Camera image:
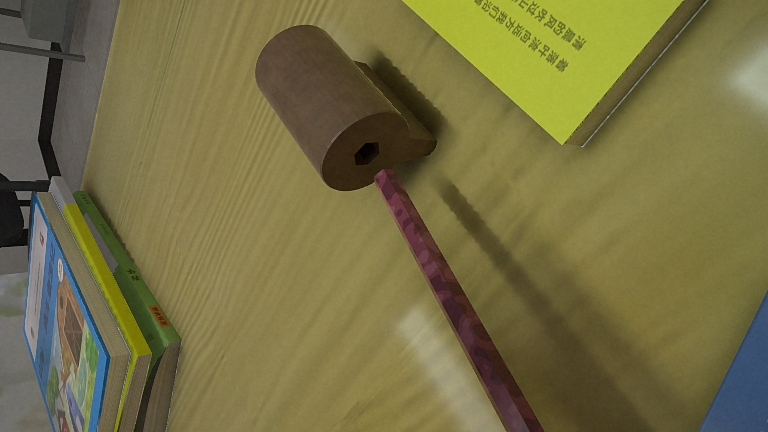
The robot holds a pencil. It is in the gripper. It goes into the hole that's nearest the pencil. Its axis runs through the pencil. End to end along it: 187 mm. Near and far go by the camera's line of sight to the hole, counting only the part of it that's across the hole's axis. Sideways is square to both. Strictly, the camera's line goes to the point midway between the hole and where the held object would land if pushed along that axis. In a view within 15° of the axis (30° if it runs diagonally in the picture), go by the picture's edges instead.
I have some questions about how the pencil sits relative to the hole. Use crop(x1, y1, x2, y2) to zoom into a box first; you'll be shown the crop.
crop(340, 140, 480, 280)
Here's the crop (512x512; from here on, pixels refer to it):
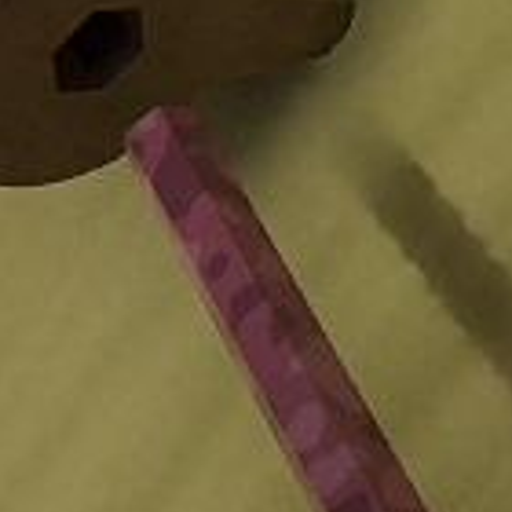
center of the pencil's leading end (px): (161, 135)
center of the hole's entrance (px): (98, 51)
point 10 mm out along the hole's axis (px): (161, 130)
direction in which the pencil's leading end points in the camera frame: [-0.37, -0.71, 0.59]
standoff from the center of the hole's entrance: 8.8 mm
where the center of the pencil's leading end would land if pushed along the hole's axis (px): (106, 66)
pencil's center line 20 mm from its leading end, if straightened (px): (299, 308)
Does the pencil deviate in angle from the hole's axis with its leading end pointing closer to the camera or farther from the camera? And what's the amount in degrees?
8° farther
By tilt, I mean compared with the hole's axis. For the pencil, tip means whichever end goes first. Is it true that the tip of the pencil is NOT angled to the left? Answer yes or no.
yes
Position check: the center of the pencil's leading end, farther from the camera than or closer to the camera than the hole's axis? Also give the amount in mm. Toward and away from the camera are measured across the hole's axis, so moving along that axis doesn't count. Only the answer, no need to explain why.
2.4 mm farther
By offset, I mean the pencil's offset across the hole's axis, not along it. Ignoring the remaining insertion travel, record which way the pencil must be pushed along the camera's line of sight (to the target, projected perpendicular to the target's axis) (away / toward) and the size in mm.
Toward, 2.4 mm
